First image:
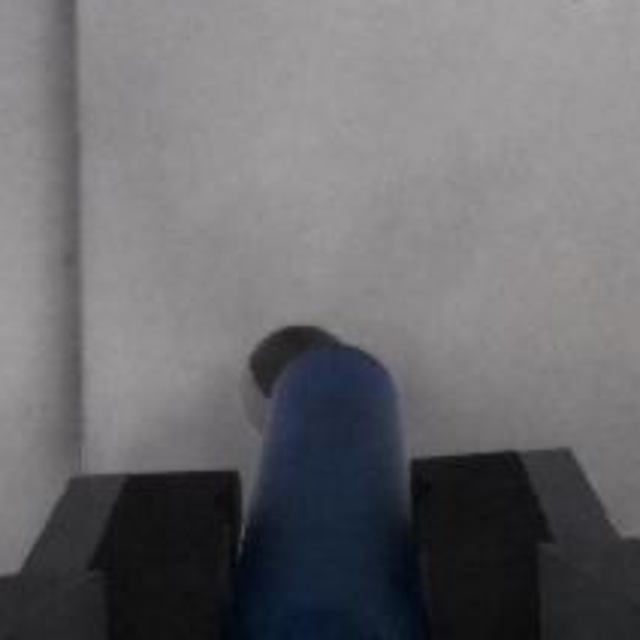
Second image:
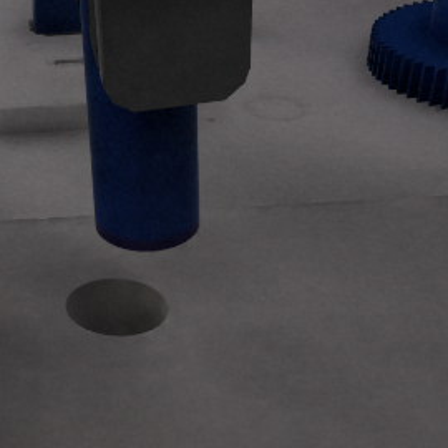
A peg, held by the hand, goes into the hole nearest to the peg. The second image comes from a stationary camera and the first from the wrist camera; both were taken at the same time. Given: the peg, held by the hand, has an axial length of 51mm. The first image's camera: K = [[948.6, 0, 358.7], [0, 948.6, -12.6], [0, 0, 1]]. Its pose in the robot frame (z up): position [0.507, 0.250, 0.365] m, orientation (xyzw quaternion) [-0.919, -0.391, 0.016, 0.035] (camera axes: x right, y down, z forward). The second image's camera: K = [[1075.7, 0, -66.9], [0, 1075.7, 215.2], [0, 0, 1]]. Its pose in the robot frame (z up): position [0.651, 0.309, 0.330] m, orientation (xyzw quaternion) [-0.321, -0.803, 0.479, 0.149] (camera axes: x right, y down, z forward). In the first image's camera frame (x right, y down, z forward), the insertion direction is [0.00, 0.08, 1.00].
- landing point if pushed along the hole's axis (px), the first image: (338, 359)
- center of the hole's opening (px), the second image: (116, 305)
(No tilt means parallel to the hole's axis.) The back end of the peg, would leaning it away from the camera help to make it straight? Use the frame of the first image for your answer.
No
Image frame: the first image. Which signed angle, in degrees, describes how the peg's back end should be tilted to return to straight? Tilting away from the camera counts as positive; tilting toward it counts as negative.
-4°
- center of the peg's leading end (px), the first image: (335, 406)
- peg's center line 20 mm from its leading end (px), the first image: (332, 491)
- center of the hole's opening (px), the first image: (299, 386)
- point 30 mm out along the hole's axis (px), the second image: (120, 146)
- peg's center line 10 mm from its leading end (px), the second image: (144, 169)
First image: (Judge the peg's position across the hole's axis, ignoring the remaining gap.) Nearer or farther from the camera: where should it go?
farther
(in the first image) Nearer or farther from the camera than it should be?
nearer
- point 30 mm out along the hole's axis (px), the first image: (282, 478)
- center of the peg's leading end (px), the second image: (147, 225)
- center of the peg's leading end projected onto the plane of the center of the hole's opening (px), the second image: (143, 324)
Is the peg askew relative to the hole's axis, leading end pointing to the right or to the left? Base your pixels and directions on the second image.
right
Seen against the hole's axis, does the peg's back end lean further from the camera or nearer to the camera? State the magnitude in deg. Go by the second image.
1° nearer
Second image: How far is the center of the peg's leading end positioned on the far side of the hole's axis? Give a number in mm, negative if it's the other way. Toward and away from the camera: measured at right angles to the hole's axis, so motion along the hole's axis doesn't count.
-5.0
